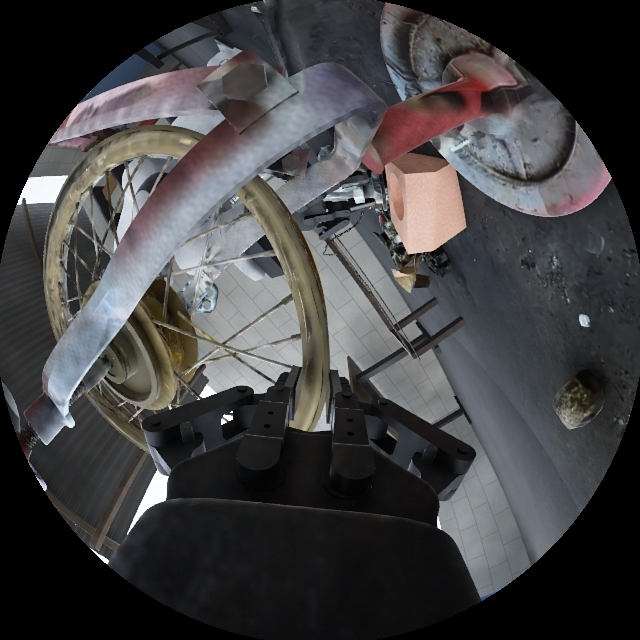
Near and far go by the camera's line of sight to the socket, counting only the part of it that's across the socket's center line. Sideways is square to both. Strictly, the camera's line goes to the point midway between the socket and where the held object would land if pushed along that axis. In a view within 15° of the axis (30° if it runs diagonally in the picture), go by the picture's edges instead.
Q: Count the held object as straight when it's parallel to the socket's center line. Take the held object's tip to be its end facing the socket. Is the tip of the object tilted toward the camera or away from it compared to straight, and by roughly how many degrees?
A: Toward the camera, 8°
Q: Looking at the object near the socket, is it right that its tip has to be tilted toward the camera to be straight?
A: No
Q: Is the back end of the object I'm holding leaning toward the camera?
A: No.
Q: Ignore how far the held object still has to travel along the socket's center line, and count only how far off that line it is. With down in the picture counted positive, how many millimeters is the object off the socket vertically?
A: -17.4 mm
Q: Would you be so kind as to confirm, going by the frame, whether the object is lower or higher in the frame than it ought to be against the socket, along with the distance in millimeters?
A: Higher, 17.4 mm
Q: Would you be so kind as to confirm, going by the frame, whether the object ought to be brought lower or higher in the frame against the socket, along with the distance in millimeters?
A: Lower, 17.4 mm
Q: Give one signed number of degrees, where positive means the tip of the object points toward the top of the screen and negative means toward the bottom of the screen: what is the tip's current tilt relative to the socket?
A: -3
